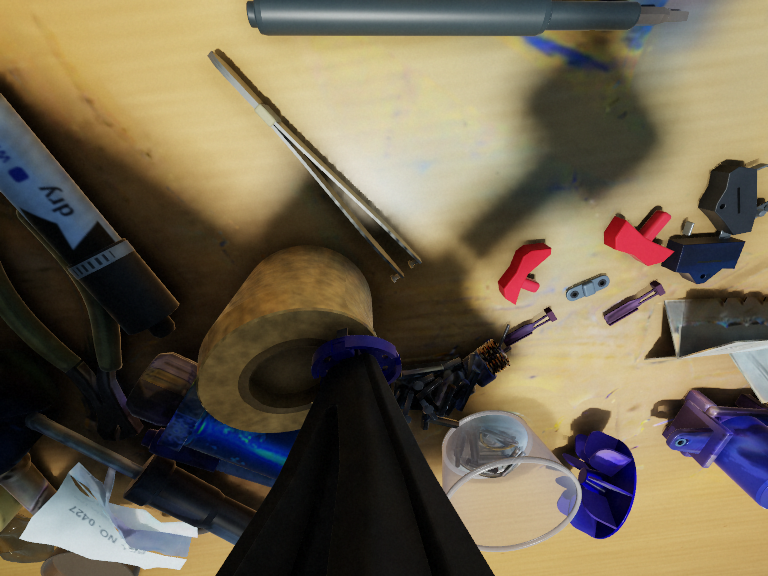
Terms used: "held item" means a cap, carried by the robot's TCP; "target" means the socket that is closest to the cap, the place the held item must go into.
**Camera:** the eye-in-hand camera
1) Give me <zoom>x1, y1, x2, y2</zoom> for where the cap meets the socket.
<zoom>190, 170, 560, 540</zoom>
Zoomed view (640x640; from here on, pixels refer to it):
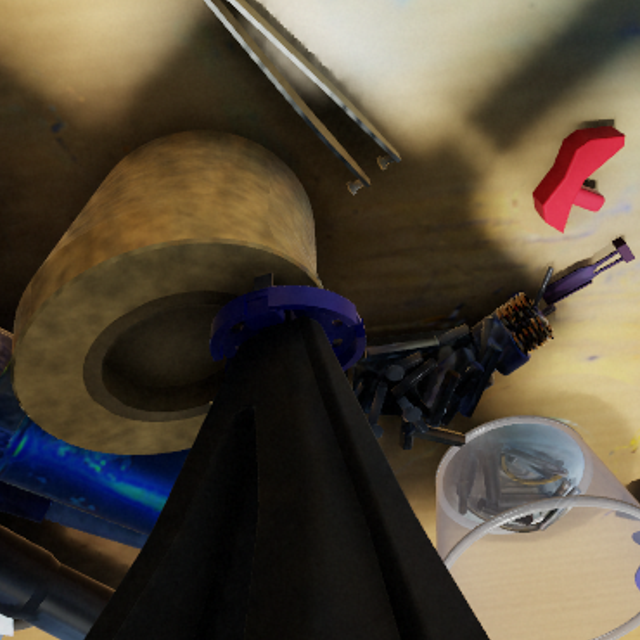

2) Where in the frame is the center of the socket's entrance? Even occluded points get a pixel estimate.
x=185, y=361

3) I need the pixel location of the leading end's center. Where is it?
x=287, y=307

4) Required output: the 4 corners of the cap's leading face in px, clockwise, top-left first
x=253, y=277, x=272, y=271, x=318, y=333, x=301, y=337

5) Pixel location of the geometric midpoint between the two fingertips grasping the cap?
x=277, y=331

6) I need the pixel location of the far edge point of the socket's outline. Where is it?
x=202, y=405

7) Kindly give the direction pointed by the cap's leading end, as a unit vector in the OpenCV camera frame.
[-0.07, -0.72, 0.69]

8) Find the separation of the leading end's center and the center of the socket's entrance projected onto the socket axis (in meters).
0.0016 m

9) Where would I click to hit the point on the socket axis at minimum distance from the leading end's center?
x=186, y=367

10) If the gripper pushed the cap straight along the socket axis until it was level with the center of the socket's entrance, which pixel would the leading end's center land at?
x=285, y=300

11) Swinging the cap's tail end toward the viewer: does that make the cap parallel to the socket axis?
yes

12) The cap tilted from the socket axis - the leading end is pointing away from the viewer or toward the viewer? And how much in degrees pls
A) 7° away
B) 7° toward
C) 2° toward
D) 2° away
B

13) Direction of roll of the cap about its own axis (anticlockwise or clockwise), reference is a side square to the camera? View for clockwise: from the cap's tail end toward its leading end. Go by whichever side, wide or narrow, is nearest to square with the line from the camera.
anticlockwise

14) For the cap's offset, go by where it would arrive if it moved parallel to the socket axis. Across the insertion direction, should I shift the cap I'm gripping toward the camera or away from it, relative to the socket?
I should shift it away from the camera.

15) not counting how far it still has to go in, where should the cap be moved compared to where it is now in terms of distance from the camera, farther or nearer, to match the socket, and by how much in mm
farther, 7.8 mm

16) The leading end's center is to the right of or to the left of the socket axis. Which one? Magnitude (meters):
right, 0.0206 m

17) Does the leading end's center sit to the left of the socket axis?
no
